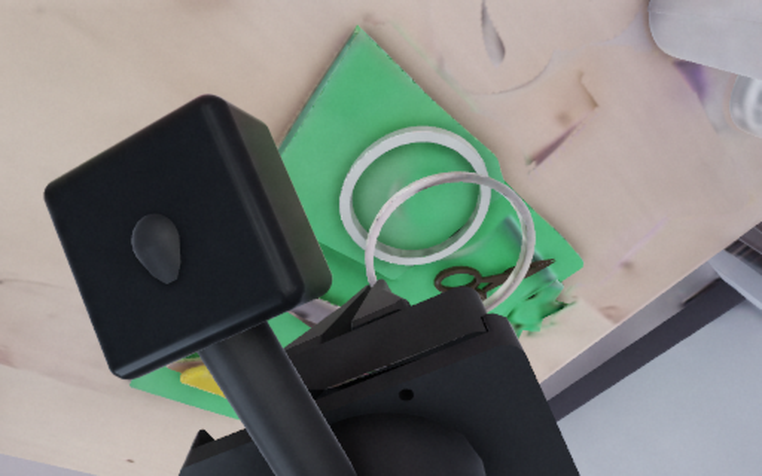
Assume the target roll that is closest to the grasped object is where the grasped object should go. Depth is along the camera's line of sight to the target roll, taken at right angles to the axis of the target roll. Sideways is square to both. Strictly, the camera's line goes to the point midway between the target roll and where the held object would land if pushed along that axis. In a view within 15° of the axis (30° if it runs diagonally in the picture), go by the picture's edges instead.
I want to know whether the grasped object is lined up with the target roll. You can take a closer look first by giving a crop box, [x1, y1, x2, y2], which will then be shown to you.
[270, 110, 550, 390]
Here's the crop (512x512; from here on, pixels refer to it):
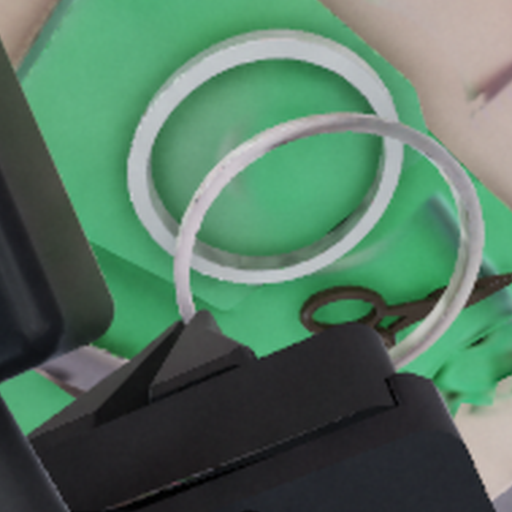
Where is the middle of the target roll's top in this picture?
[267, 174]
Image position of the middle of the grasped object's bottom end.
[324, 263]
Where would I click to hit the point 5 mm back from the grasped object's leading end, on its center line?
[327, 272]
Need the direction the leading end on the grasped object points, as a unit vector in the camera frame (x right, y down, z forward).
[-0.05, -0.42, 0.90]
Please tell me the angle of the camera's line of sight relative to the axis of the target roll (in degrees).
31°
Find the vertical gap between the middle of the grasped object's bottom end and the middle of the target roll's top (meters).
0.039 m
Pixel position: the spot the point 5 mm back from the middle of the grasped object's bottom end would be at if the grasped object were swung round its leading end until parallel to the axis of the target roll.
[329, 274]
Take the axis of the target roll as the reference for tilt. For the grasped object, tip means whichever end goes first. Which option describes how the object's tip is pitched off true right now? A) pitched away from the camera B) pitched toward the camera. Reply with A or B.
A
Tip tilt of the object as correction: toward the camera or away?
As correction, the tip should be tilted 10° toward the camera.
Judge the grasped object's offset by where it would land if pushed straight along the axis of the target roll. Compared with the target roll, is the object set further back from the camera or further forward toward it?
Further back
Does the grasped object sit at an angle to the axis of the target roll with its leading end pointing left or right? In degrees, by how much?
right, 1°
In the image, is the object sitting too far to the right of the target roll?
Yes
